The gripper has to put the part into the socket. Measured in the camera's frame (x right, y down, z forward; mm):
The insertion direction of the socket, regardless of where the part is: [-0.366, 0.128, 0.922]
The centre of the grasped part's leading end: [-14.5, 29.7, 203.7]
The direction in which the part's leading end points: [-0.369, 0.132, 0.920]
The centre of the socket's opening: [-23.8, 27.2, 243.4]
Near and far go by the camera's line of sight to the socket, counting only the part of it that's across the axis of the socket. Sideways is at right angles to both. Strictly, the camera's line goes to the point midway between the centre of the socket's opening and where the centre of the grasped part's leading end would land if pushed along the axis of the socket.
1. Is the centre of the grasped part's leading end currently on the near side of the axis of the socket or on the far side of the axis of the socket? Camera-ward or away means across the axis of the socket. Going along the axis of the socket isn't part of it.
near side

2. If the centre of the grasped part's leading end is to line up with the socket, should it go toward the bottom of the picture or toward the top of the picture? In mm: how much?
7.7 mm up

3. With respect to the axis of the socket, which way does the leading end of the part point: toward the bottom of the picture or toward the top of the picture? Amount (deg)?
0 degrees
